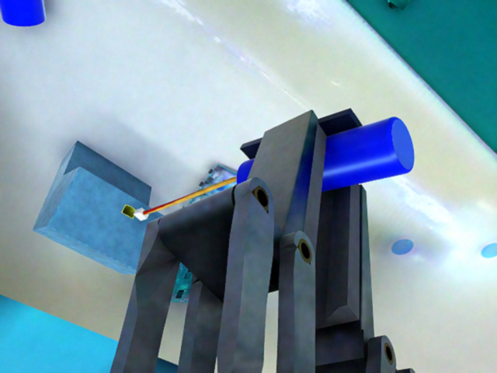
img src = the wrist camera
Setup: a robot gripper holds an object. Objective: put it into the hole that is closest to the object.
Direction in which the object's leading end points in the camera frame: [-0.75, 0.19, 0.63]
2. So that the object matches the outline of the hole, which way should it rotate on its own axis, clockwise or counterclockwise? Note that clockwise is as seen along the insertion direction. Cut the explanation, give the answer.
Counterclockwise
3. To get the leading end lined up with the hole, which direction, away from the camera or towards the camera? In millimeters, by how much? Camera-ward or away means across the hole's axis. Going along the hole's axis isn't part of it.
1.7 mm towards
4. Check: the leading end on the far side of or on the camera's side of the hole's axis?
Far side
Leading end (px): [138, 215]
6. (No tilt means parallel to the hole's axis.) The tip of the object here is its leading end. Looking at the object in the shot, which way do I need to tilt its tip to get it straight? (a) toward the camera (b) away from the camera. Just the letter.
b
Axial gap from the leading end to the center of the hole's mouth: 5.5 mm
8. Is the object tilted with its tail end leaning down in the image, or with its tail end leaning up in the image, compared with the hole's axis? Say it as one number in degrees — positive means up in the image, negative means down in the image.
1
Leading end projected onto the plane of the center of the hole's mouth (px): [133, 216]
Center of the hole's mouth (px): [129, 211]
